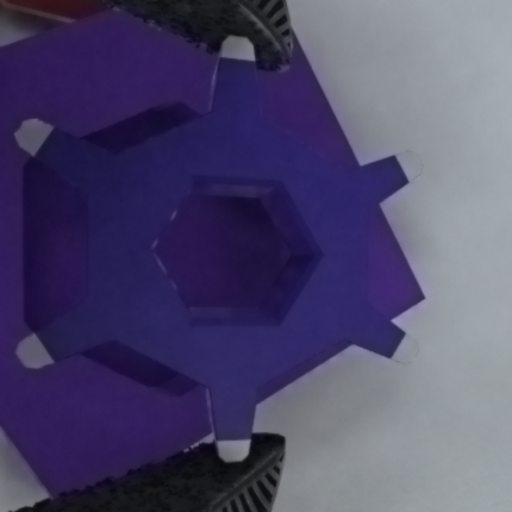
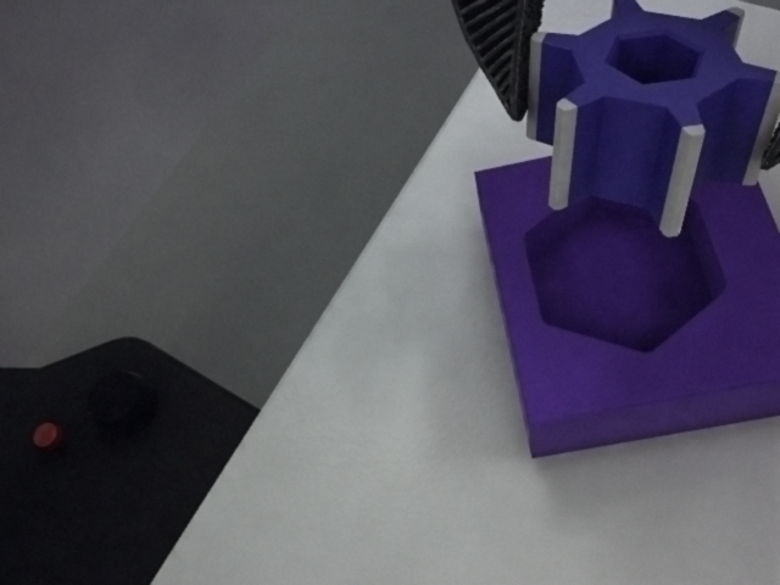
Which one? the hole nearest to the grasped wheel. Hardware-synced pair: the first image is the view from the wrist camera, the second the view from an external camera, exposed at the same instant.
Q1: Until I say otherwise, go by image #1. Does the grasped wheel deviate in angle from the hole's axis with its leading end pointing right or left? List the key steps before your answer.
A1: Leading end at (224, 251)
30 mm back along its center line: (233, 252)
If it were straight, that would be at (277, 253)
The difference has a component of 42.3 px left
At about 5.72 px/mm, that's 42.3 / 5.72 = 7.4 mm
Its back end leans asin(7.4 / 30) = 14° that way, so its leading end points right
Answer: Right
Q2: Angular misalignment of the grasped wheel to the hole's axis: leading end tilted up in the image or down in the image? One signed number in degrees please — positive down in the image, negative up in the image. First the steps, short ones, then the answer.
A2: Leading end at (224, 251)
30 mm back along its center line: (233, 252)
If it were straight, that would be at (277, 253)
The difference has a component of 1.2 px up in the image
At about 5.68 px/mm, that's 1.2 / 5.68 = 0.2 mm
Its back end leans asin(0.2 / 30) = 0° that way
Answer: 0
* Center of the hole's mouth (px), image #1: (175, 250)
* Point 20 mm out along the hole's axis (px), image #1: (198, 250)
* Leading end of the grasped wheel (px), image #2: (636, 157)
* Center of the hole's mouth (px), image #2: (621, 260)
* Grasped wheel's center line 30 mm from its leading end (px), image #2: (651, 75)
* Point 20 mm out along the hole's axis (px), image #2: (624, 232)
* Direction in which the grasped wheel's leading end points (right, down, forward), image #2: [0.08, 0.65, 0.75]
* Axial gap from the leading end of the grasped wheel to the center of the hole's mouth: 57.0 mm
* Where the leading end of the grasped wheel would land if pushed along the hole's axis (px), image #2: (624, 248)
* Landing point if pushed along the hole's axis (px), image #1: (151, 250)
